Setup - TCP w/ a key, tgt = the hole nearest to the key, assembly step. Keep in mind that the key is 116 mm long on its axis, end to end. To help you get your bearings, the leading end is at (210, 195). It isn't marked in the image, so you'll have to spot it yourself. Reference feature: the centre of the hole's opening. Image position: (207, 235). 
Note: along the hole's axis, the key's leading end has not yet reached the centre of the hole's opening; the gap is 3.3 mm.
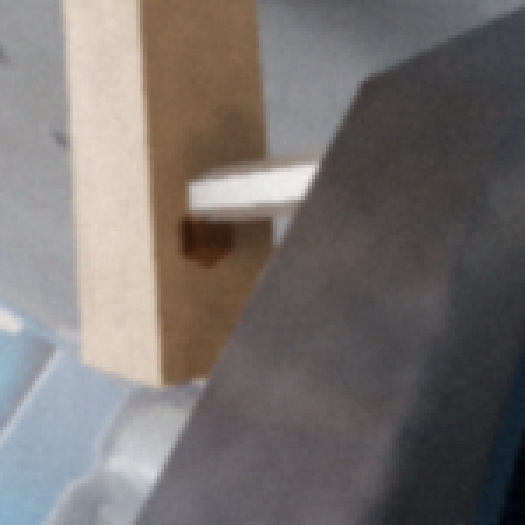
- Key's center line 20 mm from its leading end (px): (277, 185)
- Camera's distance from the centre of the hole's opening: 14.0 cm
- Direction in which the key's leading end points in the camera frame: [-0.50, 0.17, 0.85]
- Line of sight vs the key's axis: 24 deg
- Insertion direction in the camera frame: [-0.51, 0.15, 0.85]
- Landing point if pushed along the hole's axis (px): (200, 196)
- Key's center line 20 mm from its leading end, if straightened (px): (278, 187)
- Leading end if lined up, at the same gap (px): (217, 235)
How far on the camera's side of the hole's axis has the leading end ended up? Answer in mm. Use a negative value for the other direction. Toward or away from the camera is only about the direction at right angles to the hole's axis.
0.8
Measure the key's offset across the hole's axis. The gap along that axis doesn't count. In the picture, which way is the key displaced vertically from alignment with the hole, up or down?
Up
